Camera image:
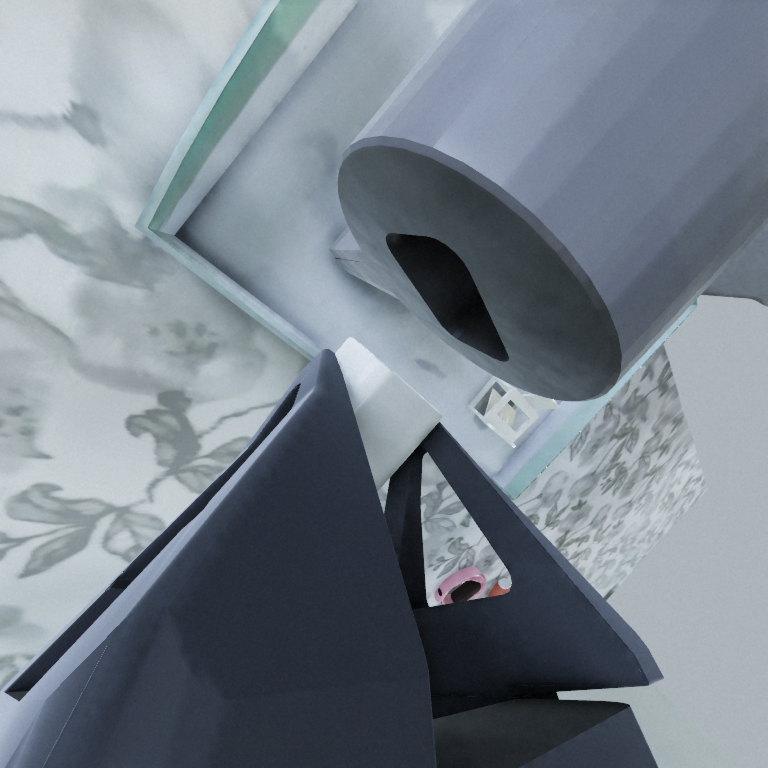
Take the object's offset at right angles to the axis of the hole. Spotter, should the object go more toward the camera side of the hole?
Yes
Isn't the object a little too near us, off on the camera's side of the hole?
No
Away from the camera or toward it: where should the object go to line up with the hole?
Toward it
